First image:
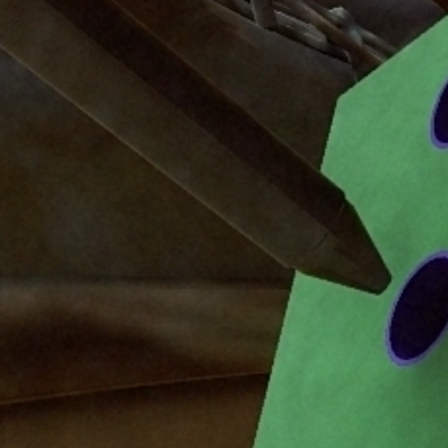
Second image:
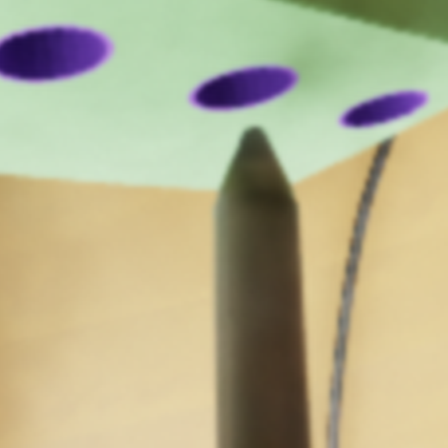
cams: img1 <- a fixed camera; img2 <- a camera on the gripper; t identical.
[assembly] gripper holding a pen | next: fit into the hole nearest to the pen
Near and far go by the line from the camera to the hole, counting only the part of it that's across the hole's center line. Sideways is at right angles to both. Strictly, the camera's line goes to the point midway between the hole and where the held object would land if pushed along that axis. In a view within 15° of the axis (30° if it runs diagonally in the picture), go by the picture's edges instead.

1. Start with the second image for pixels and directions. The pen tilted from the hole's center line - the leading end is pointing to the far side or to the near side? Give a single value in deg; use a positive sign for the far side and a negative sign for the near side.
9
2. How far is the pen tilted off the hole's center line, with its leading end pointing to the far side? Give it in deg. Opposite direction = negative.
9
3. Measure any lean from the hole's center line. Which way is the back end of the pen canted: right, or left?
It's canted left.
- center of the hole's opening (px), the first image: [422, 308]
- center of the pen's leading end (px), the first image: [386, 287]
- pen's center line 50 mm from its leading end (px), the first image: [56, 23]
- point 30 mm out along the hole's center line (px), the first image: [230, 210]
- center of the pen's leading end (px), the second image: [254, 128]
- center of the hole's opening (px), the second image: [243, 89]
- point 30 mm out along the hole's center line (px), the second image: [289, 286]
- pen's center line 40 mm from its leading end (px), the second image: [262, 403]
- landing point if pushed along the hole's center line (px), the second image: [245, 88]
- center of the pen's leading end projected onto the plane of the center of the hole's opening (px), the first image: [424, 306]
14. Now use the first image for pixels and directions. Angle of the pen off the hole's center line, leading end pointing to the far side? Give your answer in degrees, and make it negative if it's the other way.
-8
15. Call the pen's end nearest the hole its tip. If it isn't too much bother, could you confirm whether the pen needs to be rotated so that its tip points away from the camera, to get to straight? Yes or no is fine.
Yes
